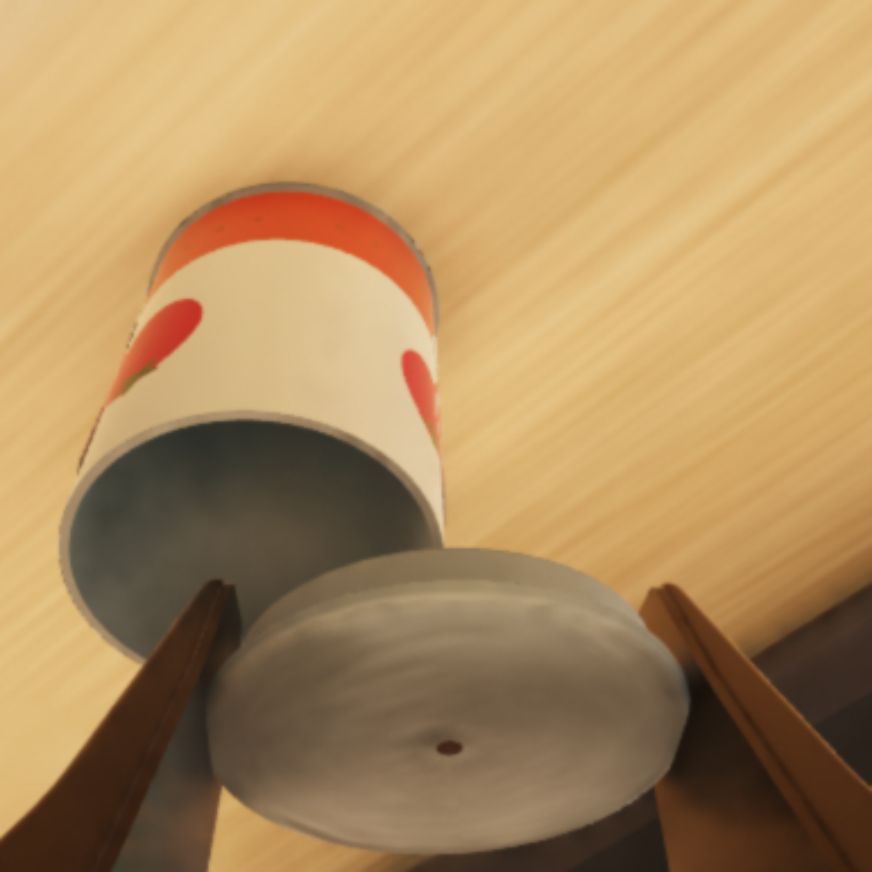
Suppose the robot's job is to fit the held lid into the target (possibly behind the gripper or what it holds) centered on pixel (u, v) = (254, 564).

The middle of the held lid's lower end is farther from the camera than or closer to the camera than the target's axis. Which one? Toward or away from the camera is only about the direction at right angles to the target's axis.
closer

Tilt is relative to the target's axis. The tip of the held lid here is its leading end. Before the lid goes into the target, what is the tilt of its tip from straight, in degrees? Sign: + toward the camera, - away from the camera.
+9°

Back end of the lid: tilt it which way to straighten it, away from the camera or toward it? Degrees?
Toward the camera, 9°
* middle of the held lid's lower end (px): [446, 676]
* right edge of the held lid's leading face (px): [649, 679]
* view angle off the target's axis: 45°
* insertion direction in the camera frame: [-0.06, -0.49, 0.87]
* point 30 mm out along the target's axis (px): [216, 799]
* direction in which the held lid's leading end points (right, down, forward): [-0.05, -0.62, 0.79]
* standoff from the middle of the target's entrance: 20.5 mm
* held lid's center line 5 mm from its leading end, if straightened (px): [448, 718]
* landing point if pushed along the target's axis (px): [440, 531]
